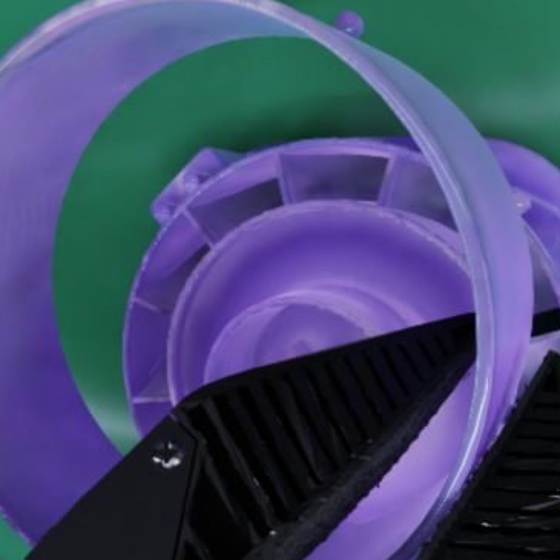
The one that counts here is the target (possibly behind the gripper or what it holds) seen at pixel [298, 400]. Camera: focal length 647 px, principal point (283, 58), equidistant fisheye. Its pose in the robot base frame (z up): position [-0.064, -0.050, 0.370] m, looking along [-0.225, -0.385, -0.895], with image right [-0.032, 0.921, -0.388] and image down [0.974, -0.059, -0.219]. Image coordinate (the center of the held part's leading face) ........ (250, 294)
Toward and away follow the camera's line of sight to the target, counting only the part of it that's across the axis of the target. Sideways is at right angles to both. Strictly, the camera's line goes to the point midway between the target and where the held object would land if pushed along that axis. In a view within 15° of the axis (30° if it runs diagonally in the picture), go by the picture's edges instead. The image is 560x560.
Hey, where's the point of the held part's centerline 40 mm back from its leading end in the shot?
(154, 319)
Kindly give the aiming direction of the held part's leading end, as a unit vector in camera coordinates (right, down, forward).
[0.38, 0.21, 0.90]
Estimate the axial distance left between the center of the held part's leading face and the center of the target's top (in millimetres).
1 mm
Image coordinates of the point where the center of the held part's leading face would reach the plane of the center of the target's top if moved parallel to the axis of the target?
(252, 294)
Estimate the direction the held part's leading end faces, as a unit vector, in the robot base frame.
[-0.01, -0.01, -1.00]
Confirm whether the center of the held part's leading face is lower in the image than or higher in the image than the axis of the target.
Higher
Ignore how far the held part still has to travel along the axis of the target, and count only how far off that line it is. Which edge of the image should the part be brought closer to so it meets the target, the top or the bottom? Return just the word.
bottom
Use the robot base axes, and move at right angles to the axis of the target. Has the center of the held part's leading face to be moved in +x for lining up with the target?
Yes
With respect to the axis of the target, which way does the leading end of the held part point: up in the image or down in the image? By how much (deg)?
Up, 0.8°
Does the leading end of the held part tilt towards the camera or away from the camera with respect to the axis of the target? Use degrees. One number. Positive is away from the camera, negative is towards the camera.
+0.2
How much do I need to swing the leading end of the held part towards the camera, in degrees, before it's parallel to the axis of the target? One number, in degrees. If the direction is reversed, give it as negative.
+0.2
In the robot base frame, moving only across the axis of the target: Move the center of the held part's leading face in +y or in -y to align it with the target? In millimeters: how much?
+y, 12 mm
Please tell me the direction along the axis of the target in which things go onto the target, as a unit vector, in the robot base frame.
[0.00, 0.00, -1.00]
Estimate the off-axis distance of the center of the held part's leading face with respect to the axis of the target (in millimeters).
27 mm
